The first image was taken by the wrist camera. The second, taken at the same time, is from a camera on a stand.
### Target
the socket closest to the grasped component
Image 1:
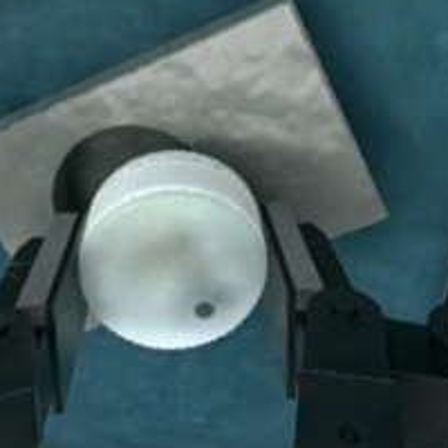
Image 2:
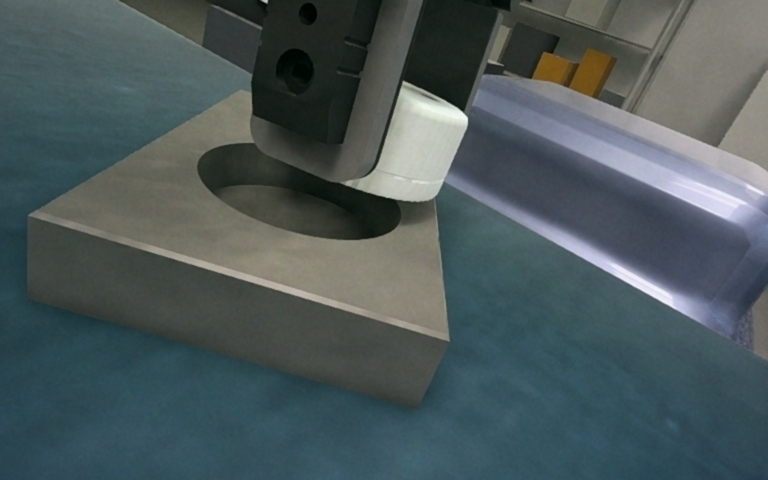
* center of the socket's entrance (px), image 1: (134, 202)
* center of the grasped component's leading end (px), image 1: (174, 226)
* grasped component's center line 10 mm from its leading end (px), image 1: (173, 251)
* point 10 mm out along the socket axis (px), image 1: (127, 224)
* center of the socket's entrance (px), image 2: (304, 185)
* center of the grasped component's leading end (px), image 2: (349, 157)
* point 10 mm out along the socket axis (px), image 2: (316, 140)
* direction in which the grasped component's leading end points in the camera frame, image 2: [-0.37, 0.86, 0.35]
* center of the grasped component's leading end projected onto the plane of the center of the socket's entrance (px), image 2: (342, 182)
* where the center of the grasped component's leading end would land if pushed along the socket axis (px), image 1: (176, 213)
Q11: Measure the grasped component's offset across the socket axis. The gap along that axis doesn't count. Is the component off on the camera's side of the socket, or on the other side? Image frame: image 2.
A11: the other side
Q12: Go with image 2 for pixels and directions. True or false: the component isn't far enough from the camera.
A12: False
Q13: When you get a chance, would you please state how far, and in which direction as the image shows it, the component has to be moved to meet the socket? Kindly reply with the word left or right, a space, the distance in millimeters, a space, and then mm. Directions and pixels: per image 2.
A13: left 7.3 mm
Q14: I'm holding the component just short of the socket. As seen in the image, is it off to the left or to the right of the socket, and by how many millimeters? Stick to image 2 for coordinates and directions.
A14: To the right, 7.3 mm
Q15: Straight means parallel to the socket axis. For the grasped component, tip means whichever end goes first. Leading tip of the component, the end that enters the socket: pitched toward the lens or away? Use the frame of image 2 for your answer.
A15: Toward the lens
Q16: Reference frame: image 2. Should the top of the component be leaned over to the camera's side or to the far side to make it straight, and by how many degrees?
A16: To the camera's side, 4 degrees.
